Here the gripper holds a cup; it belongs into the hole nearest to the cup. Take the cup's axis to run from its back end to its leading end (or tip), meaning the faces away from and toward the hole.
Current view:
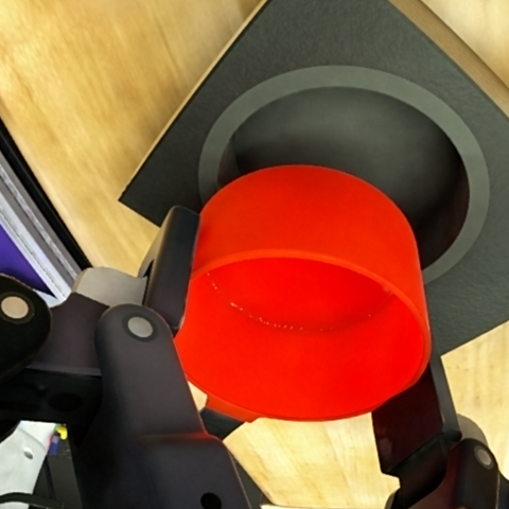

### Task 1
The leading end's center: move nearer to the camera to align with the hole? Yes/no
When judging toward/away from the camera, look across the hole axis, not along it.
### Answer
yes
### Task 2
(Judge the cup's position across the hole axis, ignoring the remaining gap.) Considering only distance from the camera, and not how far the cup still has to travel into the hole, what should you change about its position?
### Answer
Move it closer to the camera
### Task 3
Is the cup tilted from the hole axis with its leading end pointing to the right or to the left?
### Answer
left
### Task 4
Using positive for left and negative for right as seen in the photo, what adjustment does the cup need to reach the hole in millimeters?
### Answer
-7.6 mm
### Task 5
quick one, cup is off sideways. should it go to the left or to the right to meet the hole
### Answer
to the right
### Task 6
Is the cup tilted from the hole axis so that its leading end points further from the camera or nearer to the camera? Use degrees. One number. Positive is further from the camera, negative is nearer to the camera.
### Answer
+2.5
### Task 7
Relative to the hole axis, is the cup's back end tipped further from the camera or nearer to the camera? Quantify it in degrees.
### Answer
nearer, 2.5°
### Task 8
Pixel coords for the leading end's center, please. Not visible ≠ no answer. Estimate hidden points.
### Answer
[304, 256]
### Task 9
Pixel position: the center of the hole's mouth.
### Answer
[341, 202]
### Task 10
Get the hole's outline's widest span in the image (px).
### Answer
253 px
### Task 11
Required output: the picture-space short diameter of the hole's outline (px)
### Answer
200 px
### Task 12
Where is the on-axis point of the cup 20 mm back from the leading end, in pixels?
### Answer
[297, 312]
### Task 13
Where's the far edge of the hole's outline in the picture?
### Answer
[326, 286]
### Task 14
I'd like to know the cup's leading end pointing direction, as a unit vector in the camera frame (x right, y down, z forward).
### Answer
[0.12, -0.68, 0.72]
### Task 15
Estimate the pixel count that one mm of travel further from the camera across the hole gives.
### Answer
3.1
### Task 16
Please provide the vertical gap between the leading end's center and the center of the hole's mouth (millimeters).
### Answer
5.9 mm
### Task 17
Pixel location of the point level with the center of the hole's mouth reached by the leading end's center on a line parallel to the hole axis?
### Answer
[306, 241]
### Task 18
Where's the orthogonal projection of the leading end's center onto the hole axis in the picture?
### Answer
[340, 216]
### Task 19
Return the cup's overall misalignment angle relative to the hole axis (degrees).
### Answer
3.6°
